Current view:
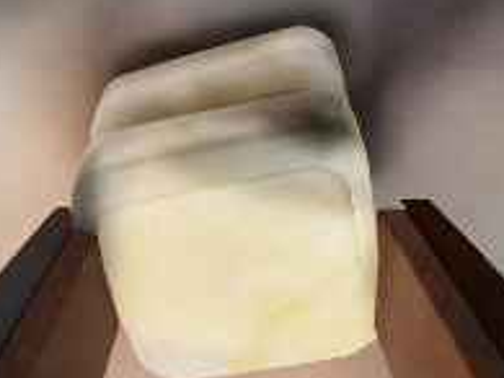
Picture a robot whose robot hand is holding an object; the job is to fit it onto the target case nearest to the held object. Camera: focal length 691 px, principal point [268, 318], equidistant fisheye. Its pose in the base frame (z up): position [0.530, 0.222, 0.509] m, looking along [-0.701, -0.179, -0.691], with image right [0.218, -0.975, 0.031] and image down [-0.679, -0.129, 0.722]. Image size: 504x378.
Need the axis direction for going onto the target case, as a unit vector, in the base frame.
[0.00, 0.00, -1.00]
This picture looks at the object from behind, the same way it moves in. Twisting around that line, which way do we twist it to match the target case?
Counterclockwise.
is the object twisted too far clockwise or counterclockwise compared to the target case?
clockwise
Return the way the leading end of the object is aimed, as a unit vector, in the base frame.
[-0.05, 0.00, -1.00]
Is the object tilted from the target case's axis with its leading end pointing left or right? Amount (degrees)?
0 degrees
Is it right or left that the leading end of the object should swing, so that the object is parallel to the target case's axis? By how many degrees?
0 degrees
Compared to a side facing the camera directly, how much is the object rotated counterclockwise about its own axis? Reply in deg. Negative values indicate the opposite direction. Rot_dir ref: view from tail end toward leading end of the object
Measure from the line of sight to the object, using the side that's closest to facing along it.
12
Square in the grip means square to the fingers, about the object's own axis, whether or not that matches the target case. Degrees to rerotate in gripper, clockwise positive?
+12°
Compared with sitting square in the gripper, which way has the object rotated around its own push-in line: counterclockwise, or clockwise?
It has rotated counterclockwise, by 12 degrees.
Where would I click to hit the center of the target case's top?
[239, 201]
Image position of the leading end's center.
[238, 220]
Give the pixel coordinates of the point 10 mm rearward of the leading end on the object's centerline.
[238, 270]
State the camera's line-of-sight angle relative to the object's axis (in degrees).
36 degrees
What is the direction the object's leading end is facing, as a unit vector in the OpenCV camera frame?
[-0.04, -0.69, 0.72]
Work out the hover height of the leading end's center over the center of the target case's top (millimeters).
3.4 mm
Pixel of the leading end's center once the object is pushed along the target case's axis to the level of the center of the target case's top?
[238, 204]
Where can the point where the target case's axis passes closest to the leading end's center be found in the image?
[239, 217]
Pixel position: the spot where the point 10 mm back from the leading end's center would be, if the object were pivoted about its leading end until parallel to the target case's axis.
[238, 273]
